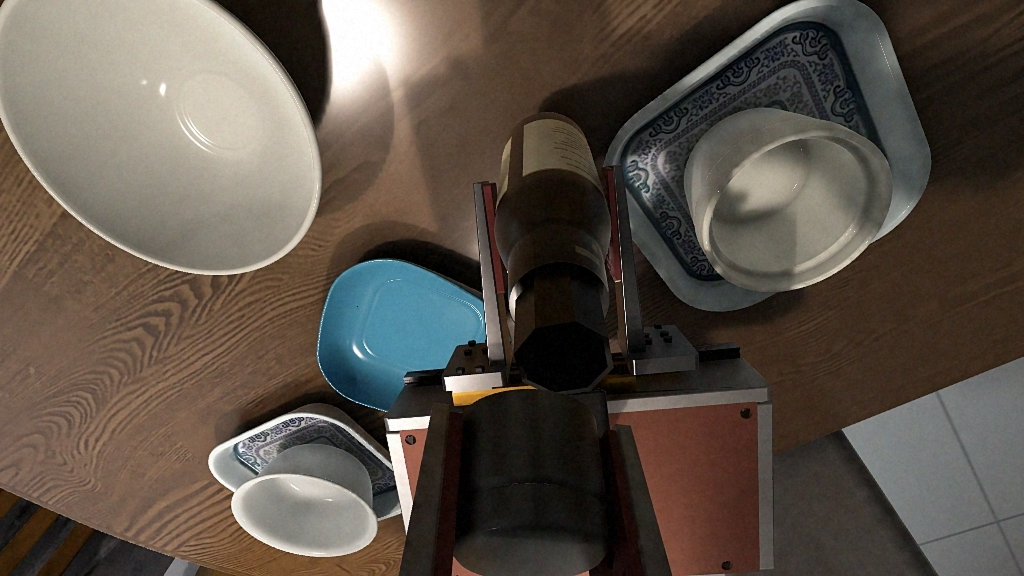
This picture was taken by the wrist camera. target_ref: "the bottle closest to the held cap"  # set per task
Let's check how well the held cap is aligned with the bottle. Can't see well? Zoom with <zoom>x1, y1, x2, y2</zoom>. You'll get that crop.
<zoom>340, 216, 700, 576</zoom>
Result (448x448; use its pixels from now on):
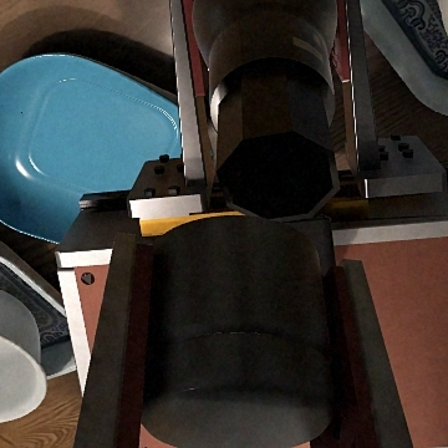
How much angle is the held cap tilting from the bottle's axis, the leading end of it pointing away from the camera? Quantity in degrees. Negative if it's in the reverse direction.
-10
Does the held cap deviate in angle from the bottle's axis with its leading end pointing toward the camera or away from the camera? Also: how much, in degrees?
toward, 10 degrees
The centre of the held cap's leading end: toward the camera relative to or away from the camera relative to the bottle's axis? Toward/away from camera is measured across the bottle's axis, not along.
away
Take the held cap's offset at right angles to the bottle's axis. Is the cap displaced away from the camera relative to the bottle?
Yes
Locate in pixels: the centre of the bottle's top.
(278, 180)
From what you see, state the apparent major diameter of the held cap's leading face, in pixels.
172 px
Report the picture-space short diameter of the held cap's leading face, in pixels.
90 px
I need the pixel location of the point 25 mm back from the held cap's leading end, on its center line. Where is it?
(235, 412)
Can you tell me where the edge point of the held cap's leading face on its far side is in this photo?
(236, 305)
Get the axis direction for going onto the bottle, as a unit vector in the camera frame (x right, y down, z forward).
[0.02, -0.56, 0.83]
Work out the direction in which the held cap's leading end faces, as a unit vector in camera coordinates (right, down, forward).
[0.00, -0.70, 0.72]
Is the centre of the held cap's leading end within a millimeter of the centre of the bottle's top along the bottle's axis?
no
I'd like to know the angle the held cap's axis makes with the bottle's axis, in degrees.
10 degrees
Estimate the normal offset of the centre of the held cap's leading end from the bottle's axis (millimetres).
10 mm
